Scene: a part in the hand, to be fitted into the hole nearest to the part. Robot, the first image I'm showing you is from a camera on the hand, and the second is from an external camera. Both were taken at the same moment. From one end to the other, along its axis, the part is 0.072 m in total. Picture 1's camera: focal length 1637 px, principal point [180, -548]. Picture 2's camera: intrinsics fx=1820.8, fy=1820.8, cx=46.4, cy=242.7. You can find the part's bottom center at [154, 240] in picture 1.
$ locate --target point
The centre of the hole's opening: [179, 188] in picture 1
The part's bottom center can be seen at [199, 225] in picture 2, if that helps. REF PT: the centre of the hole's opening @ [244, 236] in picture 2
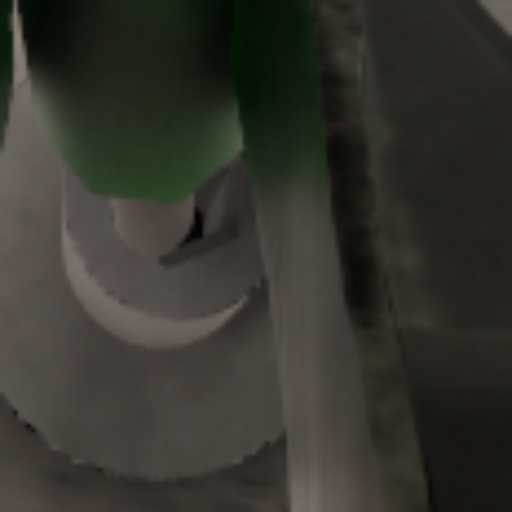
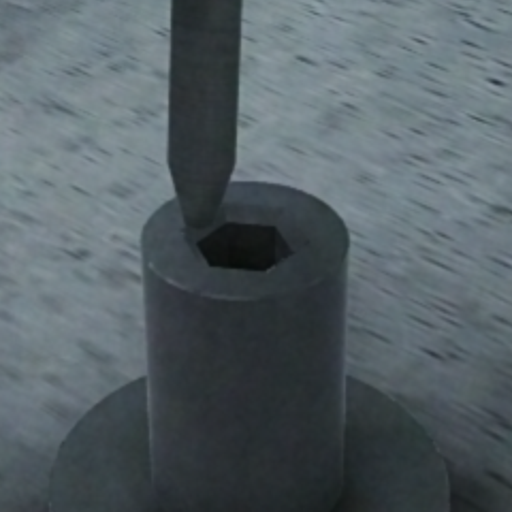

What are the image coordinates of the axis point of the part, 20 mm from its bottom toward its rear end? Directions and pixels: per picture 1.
[150, 154]

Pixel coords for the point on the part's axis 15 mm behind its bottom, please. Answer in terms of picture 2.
[203, 86]

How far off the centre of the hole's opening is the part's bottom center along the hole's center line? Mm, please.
3 mm

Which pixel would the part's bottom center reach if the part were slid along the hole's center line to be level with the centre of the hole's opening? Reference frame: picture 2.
[199, 252]

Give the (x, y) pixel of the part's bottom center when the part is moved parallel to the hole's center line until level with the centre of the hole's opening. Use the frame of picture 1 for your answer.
[152, 245]

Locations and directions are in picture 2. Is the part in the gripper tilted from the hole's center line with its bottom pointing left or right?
left

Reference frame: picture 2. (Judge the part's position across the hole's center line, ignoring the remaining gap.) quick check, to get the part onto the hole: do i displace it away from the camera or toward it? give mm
away from the camera, 3 mm

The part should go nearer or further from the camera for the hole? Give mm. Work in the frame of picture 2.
Further, 3 mm.

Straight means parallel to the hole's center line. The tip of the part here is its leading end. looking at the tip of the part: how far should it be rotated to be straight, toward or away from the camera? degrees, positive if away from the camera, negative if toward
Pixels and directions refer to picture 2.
+12.1°

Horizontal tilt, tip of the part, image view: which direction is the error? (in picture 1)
Right

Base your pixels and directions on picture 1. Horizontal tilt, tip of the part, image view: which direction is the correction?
Left
